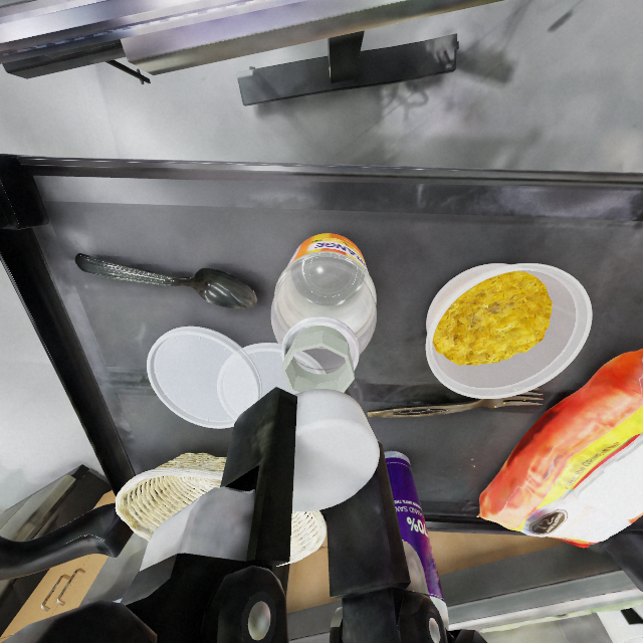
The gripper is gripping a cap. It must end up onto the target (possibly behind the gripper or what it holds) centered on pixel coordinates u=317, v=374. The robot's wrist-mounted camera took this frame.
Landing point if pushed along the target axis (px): [317, 377]
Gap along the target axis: 27.7 mm
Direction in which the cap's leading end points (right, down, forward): [-0.24, -0.40, 0.89]
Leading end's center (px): [312, 433]
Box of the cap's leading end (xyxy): [256, 387, 364, 473]

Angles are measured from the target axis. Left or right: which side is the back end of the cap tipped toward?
Right

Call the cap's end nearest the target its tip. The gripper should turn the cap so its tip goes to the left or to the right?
So the tip goes to the right.
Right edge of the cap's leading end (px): [364, 427]

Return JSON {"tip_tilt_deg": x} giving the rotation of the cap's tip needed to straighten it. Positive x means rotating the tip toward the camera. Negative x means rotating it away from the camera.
{"tip_tilt_deg": 4.3}

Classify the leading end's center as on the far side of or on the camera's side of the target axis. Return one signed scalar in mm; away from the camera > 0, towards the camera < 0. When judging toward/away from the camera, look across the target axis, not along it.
1.7

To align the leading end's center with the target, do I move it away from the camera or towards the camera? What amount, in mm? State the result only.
Towards, 1.7 mm
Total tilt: 16.4 degrees
